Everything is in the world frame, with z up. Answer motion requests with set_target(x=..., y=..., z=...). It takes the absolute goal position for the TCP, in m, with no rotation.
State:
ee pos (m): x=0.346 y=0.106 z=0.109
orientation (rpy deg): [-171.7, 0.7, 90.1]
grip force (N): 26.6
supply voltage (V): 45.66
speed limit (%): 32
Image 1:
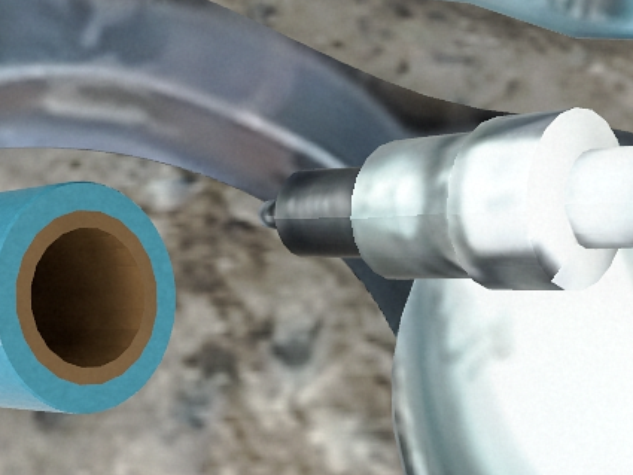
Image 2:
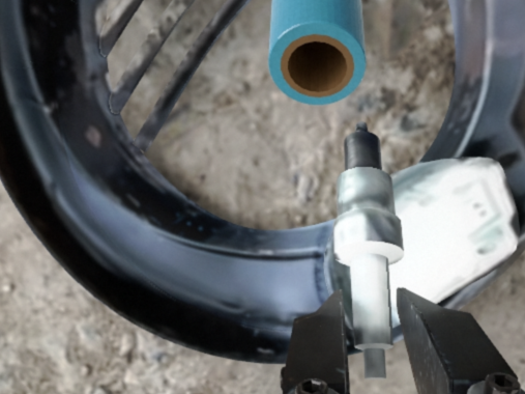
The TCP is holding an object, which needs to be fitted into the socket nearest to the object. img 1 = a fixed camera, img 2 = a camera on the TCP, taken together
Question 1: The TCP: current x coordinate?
0.346 m

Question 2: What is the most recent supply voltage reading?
45.66 V

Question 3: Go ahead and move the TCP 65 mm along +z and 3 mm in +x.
set_target(x=0.349, y=0.106, z=0.174)
